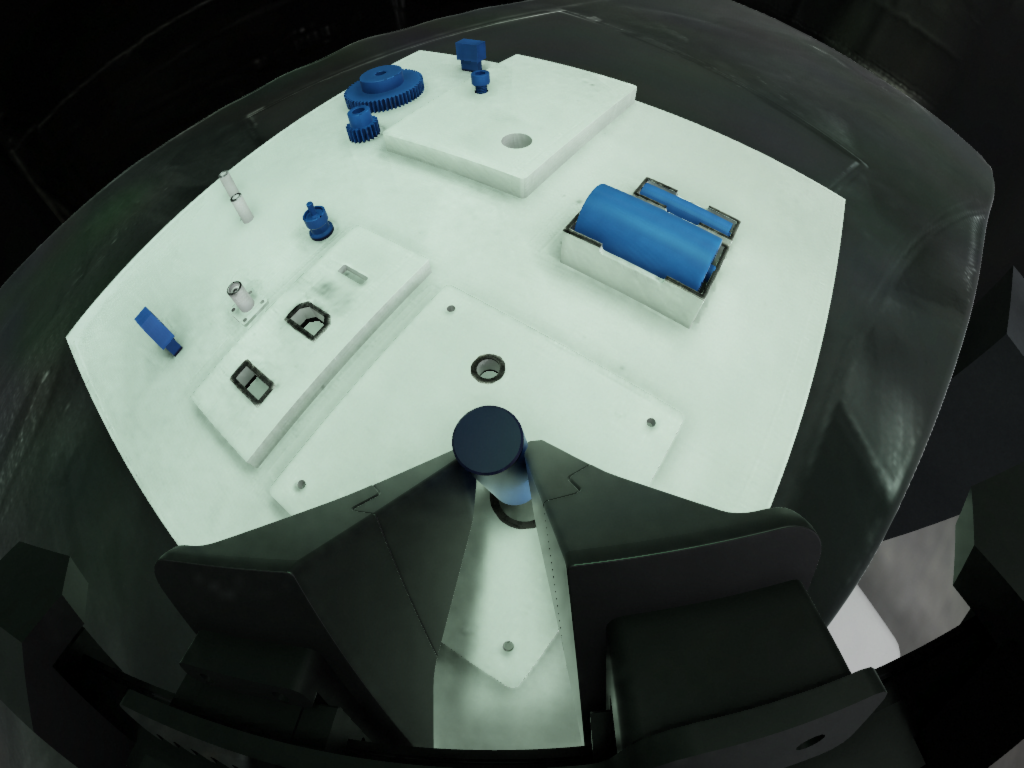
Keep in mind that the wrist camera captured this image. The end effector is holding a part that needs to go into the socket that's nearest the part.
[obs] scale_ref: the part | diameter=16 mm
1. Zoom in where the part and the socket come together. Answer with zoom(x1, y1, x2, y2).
zoom(400, 390, 600, 590)
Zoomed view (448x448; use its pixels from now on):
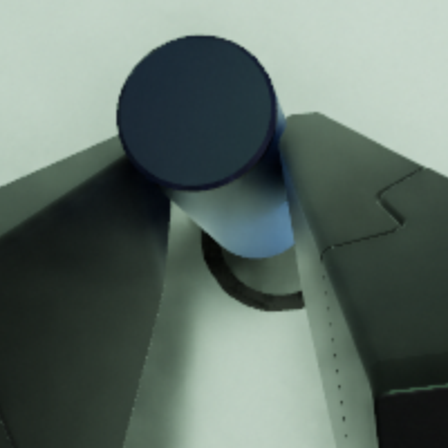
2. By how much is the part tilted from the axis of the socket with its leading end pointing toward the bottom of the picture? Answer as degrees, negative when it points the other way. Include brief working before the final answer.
Leading end at [258, 203]
30 mm back along its center line: [225, 156]
If it were straight, that would be at [253, 136]
The difference has a component of 18.4 px toward the bottom of the picture
At about 8.2 px/mm, that's 18.4 / 8.2 = 2.2 mm
Its rear end leans asin(2.2 / 30) = 4° that way, so its leading end points toward the top of the picture
Final answer: -4
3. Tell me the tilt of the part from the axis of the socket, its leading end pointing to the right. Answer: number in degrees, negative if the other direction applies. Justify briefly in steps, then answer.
Leading end at [258, 203]
30 mm back along its center line: [225, 156]
If it were straight, that would be at [253, 136]
The difference has a component of 27.9 px to the left
At about 8.67 px/mm, that's 27.9 / 8.67 = 3.2 mm
Its rear end leans asin(3.2 / 30) = 6° that way, so its leading end points to the right
Final answer: 6
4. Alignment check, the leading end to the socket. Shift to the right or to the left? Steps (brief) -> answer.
Leading end at [258, 203], socket at [279, 237]
Gap along the axis ≈ 4.2 mm
Pushed straight in, it lands at [258, 211]
Its miss has a component of 20.4 px to the left
Scale that way ≈ 6.83 px/mm
Offset = 20.4 / 6.83 = 3.0 mm
Final answer: right
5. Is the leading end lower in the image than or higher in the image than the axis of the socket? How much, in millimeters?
4.0 mm higher
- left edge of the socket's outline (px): [220, 237]
